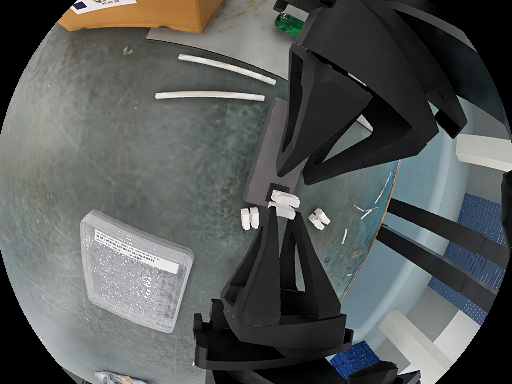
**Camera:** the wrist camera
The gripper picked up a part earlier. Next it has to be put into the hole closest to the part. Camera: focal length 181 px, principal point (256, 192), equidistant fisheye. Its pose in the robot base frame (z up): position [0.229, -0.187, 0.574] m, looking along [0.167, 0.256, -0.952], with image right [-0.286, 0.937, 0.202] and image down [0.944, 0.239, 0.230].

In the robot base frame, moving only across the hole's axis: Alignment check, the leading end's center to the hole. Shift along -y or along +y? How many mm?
6.8 mm +y
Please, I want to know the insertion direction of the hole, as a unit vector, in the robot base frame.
[0.00, 0.00, -1.00]
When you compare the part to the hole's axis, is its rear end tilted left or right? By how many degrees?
1 degree left
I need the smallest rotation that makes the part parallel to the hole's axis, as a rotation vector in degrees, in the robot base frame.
[0, -2, 0]
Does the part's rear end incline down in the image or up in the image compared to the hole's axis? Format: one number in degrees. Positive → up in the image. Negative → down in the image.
-1
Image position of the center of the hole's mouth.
(277, 194)
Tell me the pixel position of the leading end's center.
(280, 202)
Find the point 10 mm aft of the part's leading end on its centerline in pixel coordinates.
(285, 206)
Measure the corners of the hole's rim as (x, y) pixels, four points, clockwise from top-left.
(270, 182), (290, 187), (284, 205), (264, 200)
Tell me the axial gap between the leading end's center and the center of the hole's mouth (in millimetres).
28.8
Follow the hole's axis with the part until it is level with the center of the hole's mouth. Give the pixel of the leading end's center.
(270, 193)
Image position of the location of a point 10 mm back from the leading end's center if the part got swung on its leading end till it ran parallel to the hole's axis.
(285, 206)
